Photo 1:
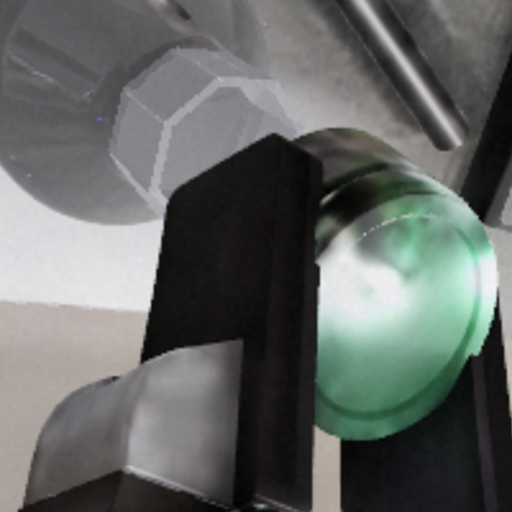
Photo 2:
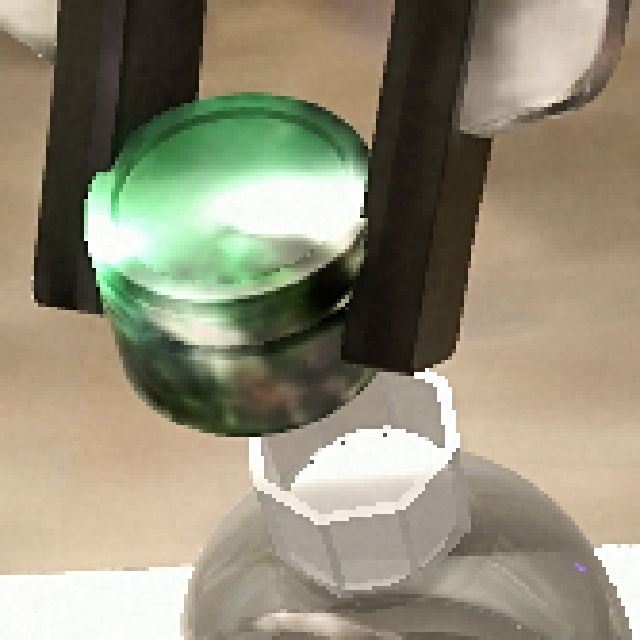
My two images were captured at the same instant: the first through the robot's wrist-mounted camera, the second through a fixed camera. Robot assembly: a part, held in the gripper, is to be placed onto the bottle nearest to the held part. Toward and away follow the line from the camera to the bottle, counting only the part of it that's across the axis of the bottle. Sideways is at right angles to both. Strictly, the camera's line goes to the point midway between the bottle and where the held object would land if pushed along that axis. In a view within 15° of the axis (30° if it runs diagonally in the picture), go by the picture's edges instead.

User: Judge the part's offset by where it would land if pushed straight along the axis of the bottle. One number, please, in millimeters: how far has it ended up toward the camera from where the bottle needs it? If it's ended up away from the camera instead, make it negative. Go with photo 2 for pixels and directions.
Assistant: -6.3 mm
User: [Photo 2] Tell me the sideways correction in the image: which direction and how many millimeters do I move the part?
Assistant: Right, 6.9 mm
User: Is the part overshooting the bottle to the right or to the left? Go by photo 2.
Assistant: left
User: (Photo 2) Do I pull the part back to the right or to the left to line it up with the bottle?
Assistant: right
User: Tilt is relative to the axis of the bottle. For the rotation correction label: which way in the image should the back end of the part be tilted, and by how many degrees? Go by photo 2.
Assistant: Left, 5°
